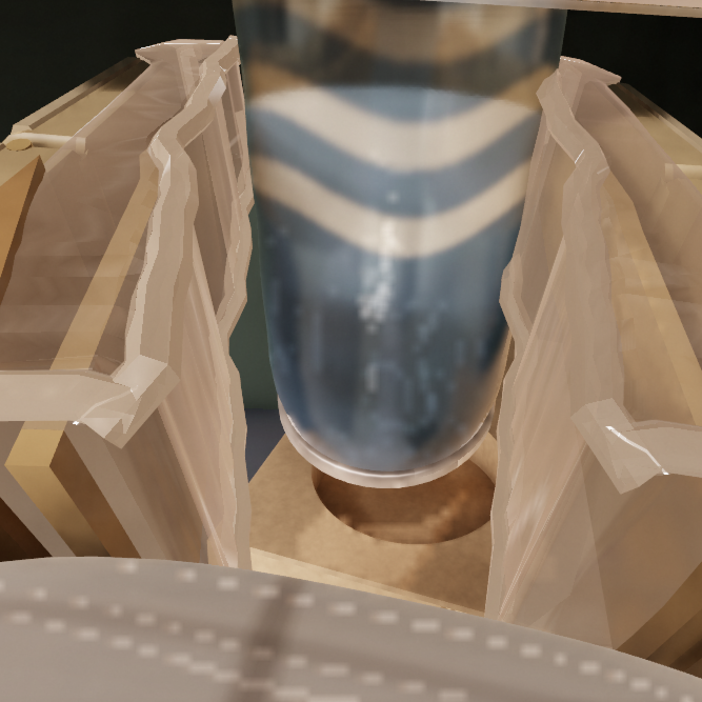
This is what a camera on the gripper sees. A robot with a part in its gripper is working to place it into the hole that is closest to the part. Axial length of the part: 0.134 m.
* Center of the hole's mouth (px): [411, 462]
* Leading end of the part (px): [387, 390]
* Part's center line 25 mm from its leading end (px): [389, 311]
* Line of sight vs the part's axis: 41°
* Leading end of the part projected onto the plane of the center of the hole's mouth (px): [382, 506]
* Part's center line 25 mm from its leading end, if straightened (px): [391, 295]
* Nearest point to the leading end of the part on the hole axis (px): [417, 355]

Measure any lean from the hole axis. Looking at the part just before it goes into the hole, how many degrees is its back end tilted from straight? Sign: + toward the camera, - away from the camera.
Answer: +14°

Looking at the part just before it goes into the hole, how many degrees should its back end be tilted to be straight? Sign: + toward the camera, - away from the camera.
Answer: -14°

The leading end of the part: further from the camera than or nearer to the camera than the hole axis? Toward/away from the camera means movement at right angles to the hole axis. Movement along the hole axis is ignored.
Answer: Nearer

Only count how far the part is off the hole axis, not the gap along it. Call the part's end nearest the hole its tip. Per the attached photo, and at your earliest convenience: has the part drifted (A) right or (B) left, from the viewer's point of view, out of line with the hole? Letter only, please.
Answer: B
